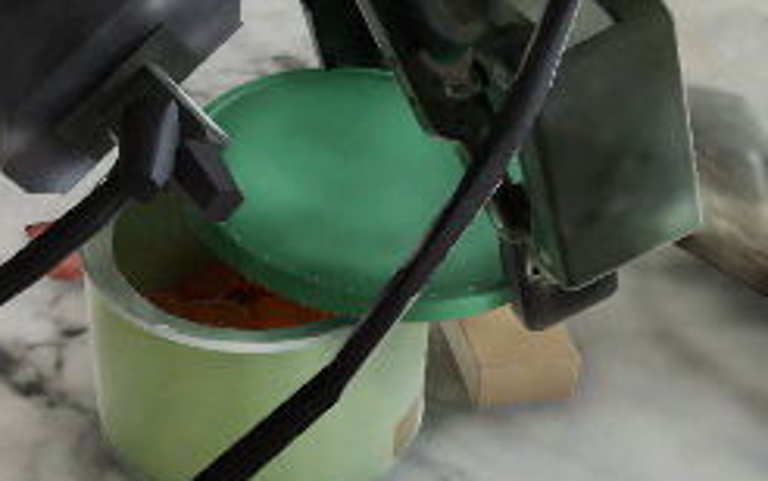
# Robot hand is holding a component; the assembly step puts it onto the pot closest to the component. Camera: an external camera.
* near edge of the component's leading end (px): [368, 321]
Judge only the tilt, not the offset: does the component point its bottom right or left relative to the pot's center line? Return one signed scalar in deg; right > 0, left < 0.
-10
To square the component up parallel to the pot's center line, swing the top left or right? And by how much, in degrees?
10° left
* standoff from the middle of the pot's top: 0.95 cm
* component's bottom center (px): [365, 194]
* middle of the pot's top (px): [253, 223]
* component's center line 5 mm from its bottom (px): [370, 178]
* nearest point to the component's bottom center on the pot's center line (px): [253, 193]
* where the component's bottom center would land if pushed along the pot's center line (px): [363, 225]
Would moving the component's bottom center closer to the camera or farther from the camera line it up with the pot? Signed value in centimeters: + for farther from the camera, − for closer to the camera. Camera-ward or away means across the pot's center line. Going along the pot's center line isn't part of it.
0.06
